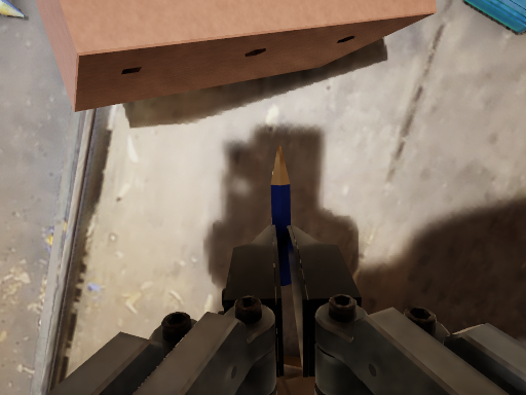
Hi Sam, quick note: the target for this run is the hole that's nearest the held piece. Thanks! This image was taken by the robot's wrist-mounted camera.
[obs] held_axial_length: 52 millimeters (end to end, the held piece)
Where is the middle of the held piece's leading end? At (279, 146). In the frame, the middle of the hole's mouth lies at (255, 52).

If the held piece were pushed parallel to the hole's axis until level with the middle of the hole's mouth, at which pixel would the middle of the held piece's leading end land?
(254, 46)
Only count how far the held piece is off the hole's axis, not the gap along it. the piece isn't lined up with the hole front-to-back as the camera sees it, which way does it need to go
back, away from the camera
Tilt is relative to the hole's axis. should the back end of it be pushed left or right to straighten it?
right
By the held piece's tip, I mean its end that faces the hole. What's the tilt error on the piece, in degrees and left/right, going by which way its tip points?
13° right
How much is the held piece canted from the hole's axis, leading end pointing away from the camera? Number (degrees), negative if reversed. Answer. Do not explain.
-1
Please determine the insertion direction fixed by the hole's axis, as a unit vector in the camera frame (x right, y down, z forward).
[-0.25, -0.95, -0.17]
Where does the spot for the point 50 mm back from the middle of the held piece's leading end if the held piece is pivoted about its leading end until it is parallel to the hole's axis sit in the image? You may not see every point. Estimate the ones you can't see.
(311, 274)
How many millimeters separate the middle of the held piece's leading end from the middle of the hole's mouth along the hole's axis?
34.5 mm
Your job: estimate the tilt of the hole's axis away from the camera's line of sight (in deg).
78°
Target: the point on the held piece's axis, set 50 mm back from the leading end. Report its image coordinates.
(282, 276)
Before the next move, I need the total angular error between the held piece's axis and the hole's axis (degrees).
13°
